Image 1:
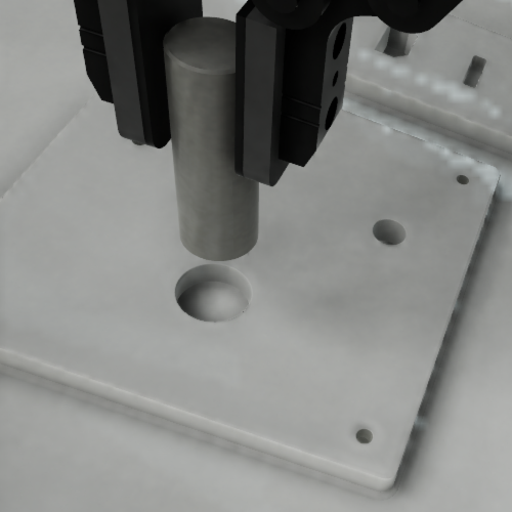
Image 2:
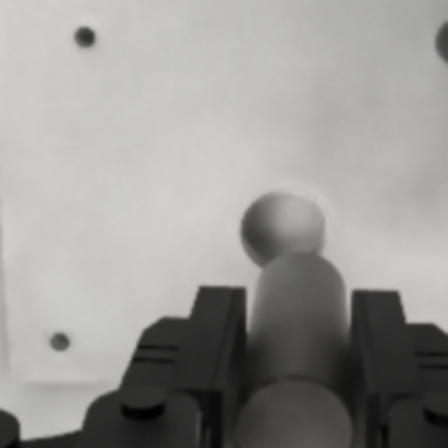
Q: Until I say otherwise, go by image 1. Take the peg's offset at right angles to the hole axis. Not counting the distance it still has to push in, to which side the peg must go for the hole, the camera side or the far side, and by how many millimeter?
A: To the far side, 3 mm.
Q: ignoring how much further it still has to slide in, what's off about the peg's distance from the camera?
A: it's too close
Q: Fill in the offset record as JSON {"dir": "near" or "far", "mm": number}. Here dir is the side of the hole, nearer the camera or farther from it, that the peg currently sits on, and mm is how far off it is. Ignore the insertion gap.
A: {"dir": "near", "mm": 3}
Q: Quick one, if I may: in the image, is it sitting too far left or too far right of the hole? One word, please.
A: right
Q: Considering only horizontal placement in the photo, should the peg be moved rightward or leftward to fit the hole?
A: It should be moved leftward.
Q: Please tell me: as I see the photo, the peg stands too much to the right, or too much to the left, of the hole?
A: Too much to the right
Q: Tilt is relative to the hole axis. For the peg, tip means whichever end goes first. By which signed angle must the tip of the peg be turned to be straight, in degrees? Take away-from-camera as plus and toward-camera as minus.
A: +2°
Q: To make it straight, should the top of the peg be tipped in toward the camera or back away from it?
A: It should be tipped 2 degrees in toward the camera.
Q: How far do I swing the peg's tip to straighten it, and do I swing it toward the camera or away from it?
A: 2°, away from the camera
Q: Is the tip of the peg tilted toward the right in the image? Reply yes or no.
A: yes
